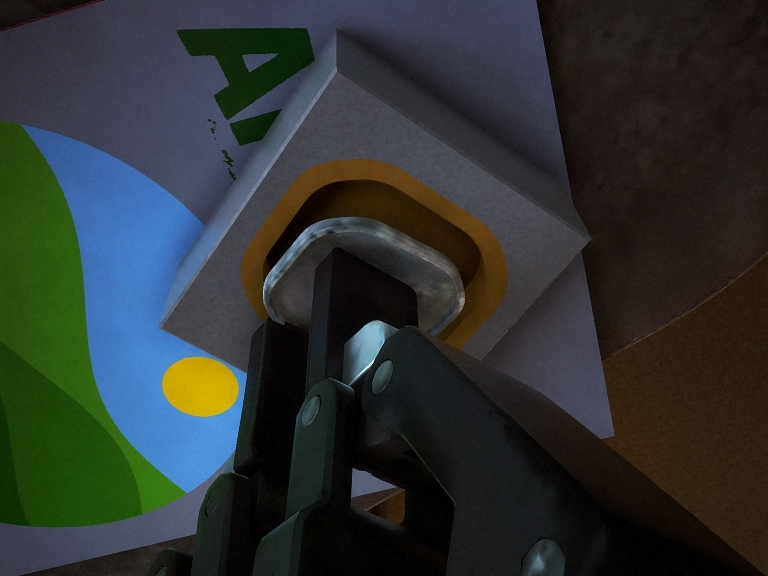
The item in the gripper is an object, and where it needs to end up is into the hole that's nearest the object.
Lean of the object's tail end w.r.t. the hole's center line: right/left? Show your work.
Leading end at [364, 289]
10 mm back along its center line: [367, 323]
If it were straight, that would be at [365, 314]
The difference has a component of 1.3 px right
At about 4.97 px/mm, that's 1.3 / 4.97 = 0.3 mm
Its tail end leans asin(0.3 / 10) = 2° that way, so its leading end points left
=> right
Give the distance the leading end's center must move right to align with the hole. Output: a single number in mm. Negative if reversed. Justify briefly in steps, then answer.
Leading end at [364, 289], hole at [375, 278]
Gap along the axis ≈ 4.5 mm
Pushed straight in, it lands at [363, 279]
Its miss has a component of 11.8 px left
Scale that way ≈ 4.65 px/mm
Offset = 11.8 / 4.65 = 2.5 mm
=> +2.5
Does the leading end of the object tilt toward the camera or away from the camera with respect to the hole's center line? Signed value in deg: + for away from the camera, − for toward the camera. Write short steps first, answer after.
Leading end at [364, 289]
10 mm back along its center line: [367, 323]
If it were straight, that would be at [365, 314]
The difference has a component of 9.2 px away from the camera
At about 4.19 px/mm, that's 9.2 / 4.19 = 2.2 mm
Its tail end leans asin(2.2 / 10) = 13° that way, so its leading end points toward the camera
=> -13
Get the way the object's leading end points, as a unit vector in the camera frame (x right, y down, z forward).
[-0.08, -0.68, 0.73]
